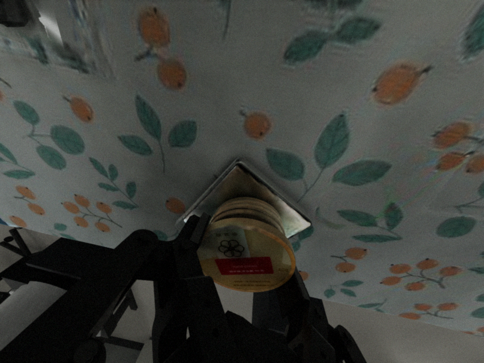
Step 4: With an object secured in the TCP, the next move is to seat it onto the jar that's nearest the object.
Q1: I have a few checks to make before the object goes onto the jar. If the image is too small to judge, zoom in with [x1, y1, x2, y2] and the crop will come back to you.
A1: [160, 130, 350, 320]
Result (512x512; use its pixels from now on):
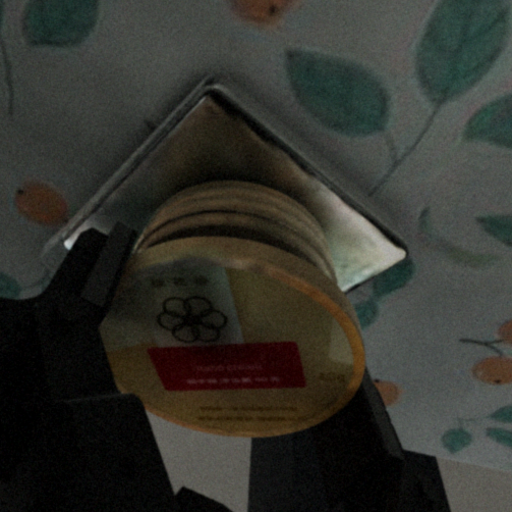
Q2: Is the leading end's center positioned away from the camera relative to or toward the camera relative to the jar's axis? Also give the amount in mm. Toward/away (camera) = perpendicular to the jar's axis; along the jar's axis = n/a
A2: toward, 12 mm
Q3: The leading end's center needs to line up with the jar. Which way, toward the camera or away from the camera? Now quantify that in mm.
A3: away, 12 mm
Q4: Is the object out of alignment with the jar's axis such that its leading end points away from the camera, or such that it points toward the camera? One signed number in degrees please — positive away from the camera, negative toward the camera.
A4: +1
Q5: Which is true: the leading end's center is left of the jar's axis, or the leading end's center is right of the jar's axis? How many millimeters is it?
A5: 0 mm
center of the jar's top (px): (228, 307)
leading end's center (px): (225, 337)
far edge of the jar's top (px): (220, 371)
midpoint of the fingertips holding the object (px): (225, 306)
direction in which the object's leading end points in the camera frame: [0.12, -0.47, 0.87]
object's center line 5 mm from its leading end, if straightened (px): (223, 353)
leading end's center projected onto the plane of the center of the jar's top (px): (232, 281)
